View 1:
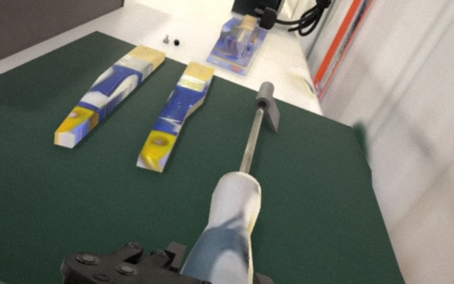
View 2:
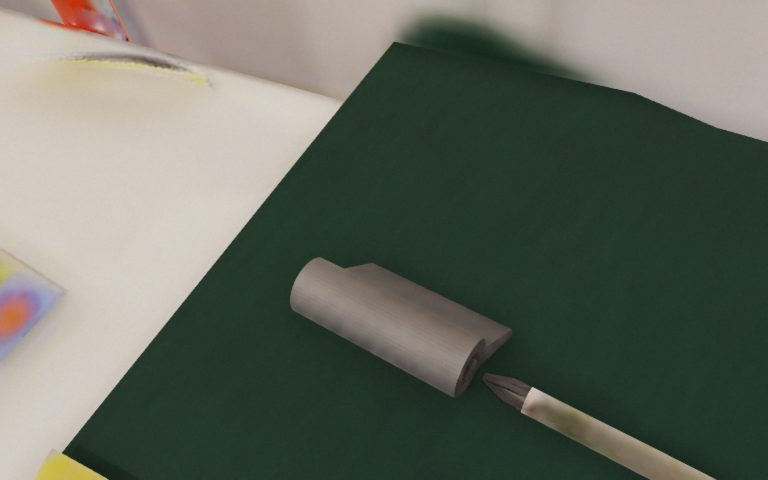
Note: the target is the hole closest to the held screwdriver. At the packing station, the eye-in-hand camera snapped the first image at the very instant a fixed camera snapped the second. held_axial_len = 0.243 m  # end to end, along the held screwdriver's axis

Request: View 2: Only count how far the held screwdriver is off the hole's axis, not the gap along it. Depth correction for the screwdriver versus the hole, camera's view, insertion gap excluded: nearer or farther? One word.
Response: nearer
